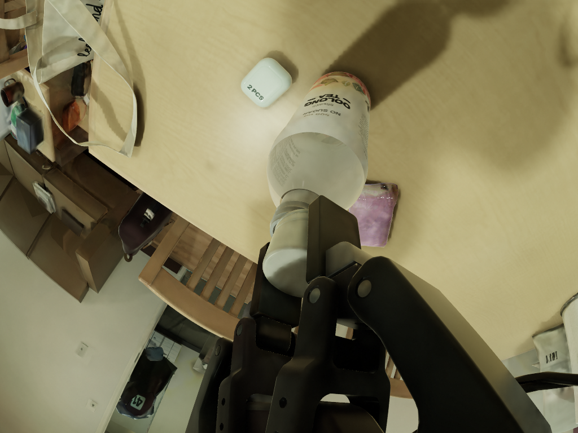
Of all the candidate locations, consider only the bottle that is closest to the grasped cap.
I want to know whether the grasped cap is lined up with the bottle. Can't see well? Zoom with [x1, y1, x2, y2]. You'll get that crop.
[260, 150, 400, 290]
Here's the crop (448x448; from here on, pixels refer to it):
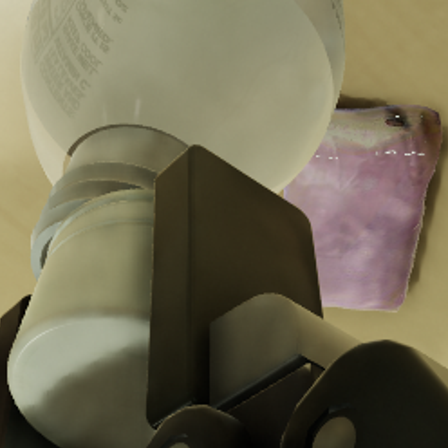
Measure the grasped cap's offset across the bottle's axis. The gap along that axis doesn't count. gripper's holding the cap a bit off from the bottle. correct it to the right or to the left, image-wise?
to the left
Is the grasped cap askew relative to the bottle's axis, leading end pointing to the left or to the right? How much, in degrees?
left, 1°
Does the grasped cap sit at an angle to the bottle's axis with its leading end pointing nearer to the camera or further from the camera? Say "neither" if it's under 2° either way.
further
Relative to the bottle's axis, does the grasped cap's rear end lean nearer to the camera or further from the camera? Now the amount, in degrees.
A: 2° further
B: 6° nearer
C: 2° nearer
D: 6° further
B
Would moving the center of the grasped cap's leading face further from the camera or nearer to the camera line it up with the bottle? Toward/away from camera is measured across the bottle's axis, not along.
further
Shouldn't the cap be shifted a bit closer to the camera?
No
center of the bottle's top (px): (108, 276)
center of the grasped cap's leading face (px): (158, 279)
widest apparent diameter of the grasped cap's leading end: 226 px
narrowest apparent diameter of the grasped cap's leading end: 166 px
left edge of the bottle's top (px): (30, 251)
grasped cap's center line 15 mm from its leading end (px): (138, 356)
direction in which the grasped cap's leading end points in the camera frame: [0.23, -0.60, 0.76]
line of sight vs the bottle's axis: 50°
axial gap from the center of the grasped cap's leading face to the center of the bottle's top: 0.0049 m
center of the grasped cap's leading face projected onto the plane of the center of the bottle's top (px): (165, 255)
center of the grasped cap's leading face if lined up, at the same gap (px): (100, 300)
